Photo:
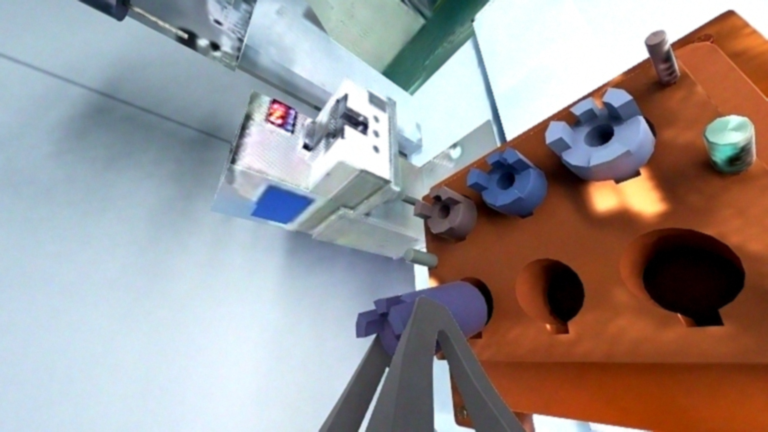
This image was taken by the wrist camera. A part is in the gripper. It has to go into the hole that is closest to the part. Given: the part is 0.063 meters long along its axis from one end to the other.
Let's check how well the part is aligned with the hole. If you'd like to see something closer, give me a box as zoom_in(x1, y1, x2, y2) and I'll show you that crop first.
zoom_in(360, 200, 580, 420)
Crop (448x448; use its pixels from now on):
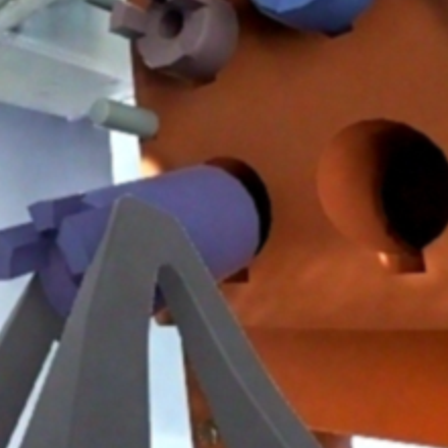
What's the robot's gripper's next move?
Tilt the part's tail end 14 degrees toward the top of the picture and 7 degrees further from the camera, pivoting on its leading end. Move the part 0.6 mm toward the top of the picture. Then guide it straight in.
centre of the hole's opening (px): (225, 217)
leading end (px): (209, 217)
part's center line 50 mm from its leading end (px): (83, 263)
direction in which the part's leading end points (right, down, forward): [0.72, 0.04, 0.69]
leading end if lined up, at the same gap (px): (209, 215)
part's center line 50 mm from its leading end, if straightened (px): (66, 198)
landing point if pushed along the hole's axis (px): (225, 219)
